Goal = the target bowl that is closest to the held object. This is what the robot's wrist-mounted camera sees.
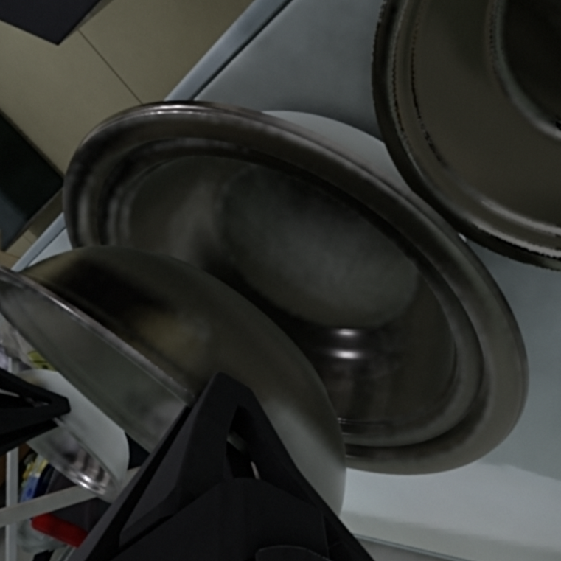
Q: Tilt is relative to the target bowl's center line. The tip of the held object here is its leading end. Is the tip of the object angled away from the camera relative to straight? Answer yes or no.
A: no
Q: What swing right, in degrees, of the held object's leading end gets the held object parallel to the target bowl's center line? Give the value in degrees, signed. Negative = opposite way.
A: -4
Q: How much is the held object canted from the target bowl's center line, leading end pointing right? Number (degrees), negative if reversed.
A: 4
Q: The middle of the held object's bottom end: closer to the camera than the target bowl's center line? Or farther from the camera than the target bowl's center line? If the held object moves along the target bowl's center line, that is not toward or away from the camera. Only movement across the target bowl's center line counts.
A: Closer
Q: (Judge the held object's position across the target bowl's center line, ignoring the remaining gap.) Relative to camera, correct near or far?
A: Far
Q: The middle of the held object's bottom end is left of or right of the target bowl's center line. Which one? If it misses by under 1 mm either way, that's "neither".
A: Left
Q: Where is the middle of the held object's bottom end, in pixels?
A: [223, 342]
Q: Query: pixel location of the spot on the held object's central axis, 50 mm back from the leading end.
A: [161, 417]
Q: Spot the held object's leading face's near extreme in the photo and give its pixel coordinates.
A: [248, 297]
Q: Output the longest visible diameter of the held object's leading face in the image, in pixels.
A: 254 px
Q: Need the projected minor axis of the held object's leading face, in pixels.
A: 83 px
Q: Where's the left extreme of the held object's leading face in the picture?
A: [127, 266]
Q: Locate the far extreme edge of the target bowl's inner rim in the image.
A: [207, 397]
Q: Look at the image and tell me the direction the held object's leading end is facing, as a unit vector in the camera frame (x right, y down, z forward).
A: [0.62, -0.75, 0.24]
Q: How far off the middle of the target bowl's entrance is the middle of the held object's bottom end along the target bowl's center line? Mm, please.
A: 17 mm
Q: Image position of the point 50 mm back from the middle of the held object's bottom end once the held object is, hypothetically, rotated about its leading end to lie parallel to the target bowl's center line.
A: [168, 418]
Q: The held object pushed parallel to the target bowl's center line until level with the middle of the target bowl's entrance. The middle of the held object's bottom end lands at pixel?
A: [239, 318]
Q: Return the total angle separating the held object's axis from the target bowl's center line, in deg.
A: 9 degrees
